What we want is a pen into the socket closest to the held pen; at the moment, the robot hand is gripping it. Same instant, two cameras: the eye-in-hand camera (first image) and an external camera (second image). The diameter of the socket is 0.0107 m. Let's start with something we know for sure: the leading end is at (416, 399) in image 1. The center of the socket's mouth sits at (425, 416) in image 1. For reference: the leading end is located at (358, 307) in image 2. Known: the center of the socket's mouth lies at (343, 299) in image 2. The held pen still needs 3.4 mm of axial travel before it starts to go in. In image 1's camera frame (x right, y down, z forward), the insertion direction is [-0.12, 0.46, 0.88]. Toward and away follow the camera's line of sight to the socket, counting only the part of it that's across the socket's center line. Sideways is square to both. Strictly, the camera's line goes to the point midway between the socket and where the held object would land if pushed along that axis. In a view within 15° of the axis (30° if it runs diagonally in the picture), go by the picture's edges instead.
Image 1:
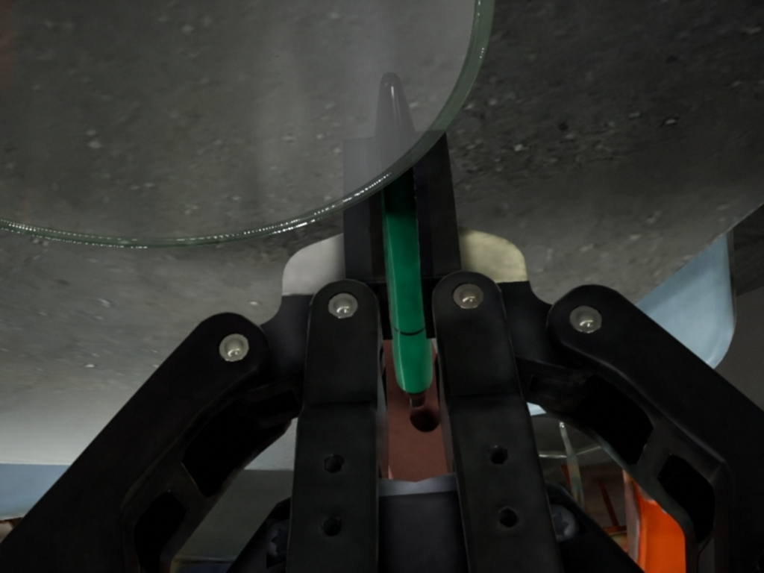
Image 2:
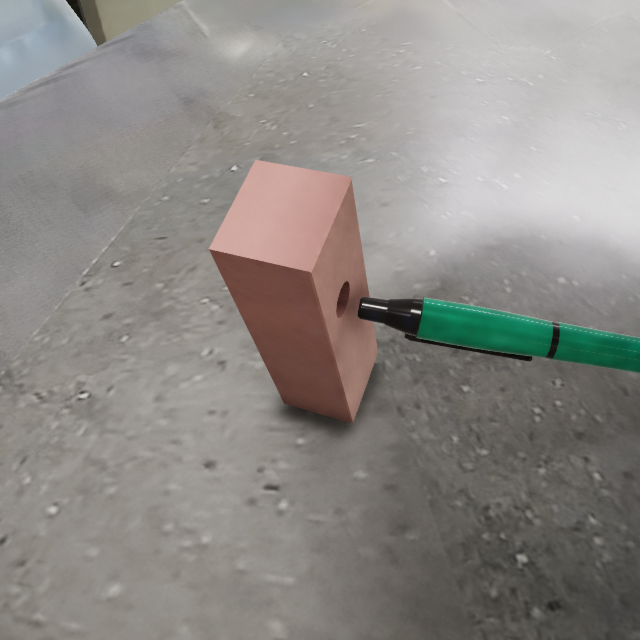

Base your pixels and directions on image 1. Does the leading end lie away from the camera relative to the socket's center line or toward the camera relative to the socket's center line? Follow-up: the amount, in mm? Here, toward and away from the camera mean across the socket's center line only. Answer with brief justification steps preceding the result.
Image 1: leading end at (416, 399), socket at (425, 416)
Image 2: leading end at (358, 307), socket at (343, 299)
Let g be the gap along the axis, d the offset away from image 1's camera, and s the offset to the right in image 1
s ≈ -5.3 mm
In image 1 it looks 3.5 mm out along the axis: 0.36 g + 0.93 d + 0.03 s = 3.5
In image 2 it looks 4.8 mm out along the axis: 0.96 g + 0.08 d - 0.26 s = 4.8
Solving: g = 3.3 mm, d = 2.6 mm
So: Away, 2.6 mm

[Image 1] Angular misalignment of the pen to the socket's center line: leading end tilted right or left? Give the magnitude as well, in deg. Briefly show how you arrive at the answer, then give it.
Leading end at (416, 399)
50 mm back along its center line: (410, 325)
If it were straight, that would be at (444, 340)
The difference has a component of 37.2 px left
At about 3.53 px/mm, that's 37.2 / 3.53 = 10.5 mm
Its tail end leans asin(10.5 / 50) = 12° that way, so its leading end points right
So: Right, 12 degrees
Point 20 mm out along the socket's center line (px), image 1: (435, 396)
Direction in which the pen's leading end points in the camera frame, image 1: [0.07, 0.55, 0.83]
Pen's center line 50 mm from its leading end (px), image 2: (535, 337)
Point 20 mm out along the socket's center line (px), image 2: (412, 316)
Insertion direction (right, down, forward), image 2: [-0.93, -0.23, 0.29]
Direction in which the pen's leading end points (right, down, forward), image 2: [-0.98, -0.17, 0.09]
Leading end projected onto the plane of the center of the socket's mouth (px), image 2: (347, 304)
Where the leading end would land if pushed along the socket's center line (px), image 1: (414, 403)

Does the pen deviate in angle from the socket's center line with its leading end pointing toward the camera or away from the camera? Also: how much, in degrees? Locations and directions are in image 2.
Toward, 12 degrees

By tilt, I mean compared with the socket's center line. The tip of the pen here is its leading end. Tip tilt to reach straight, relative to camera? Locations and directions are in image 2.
12° away from the camera.

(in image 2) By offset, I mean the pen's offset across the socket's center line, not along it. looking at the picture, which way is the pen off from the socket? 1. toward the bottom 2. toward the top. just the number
1

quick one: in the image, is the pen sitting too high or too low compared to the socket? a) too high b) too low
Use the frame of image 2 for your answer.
b
